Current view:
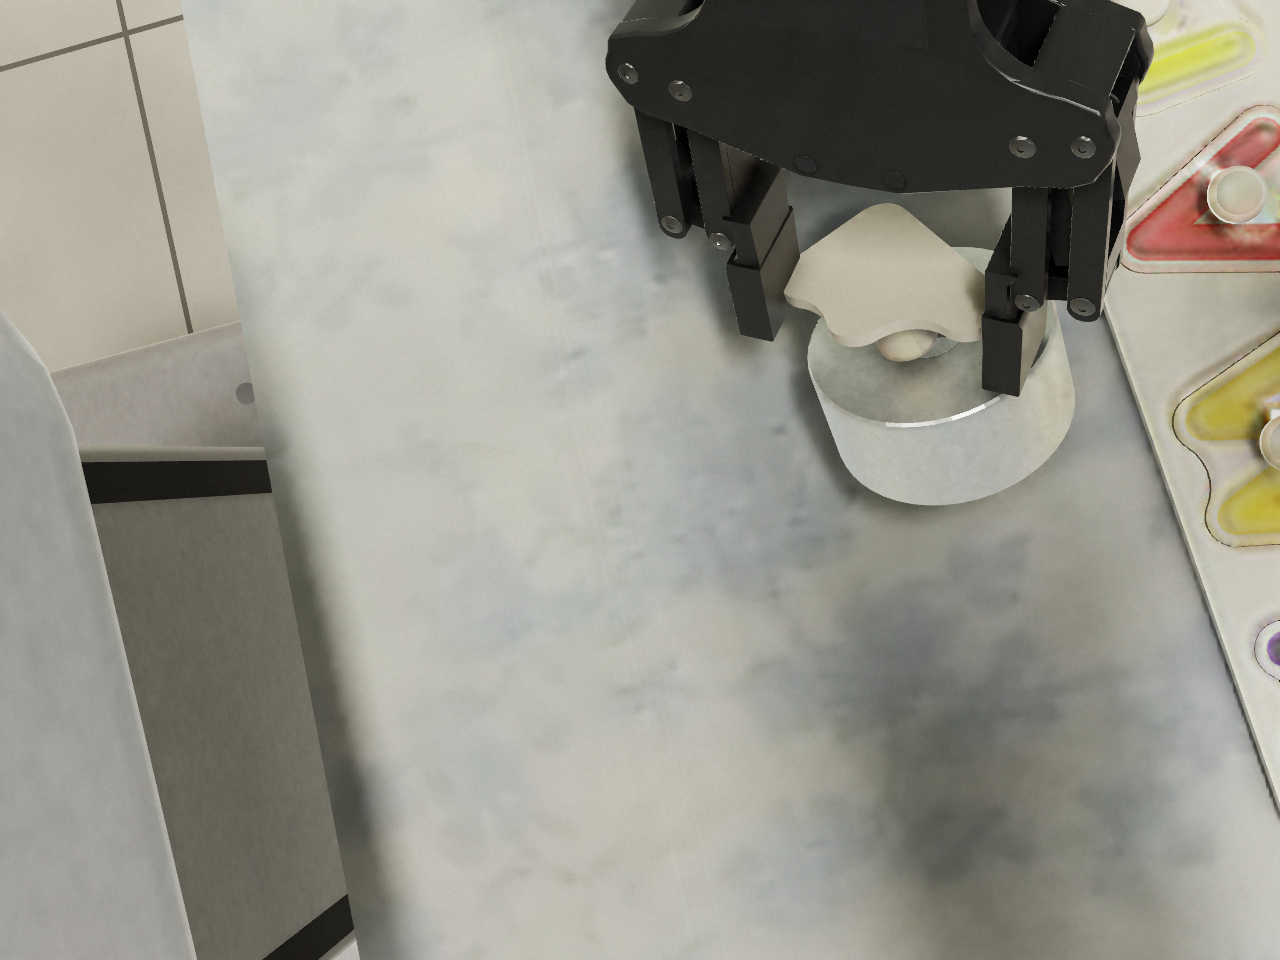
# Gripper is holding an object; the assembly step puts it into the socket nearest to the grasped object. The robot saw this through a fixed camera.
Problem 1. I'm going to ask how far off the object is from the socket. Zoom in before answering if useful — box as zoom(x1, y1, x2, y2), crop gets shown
zoom(820, 250, 1000, 430)
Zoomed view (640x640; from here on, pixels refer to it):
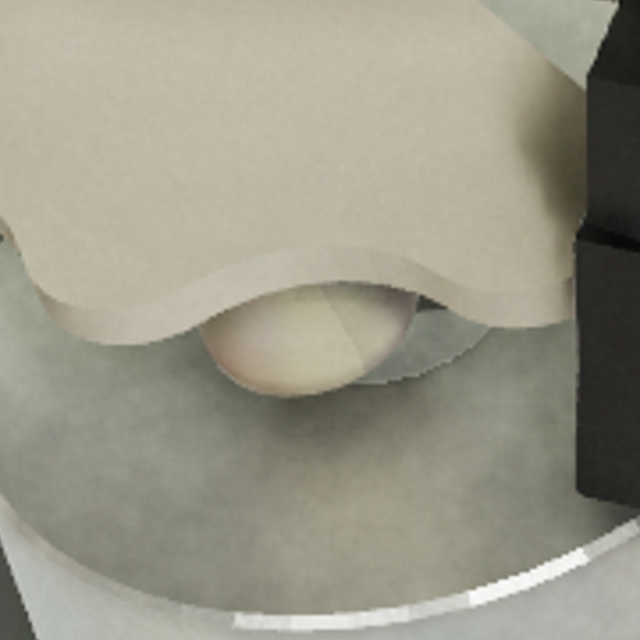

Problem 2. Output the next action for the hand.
Tilt the object's tail end 3° right and 3° to the far side, pivoting on its leading end. Move the object 4 mm right and 4 mm to the far side. Then push it straight in.
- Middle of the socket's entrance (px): (386, 289)
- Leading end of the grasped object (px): (323, 339)
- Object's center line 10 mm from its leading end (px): (276, 224)
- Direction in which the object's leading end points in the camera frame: [0.38, 0.58, 0.72]
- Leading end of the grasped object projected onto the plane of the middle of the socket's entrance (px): (330, 360)
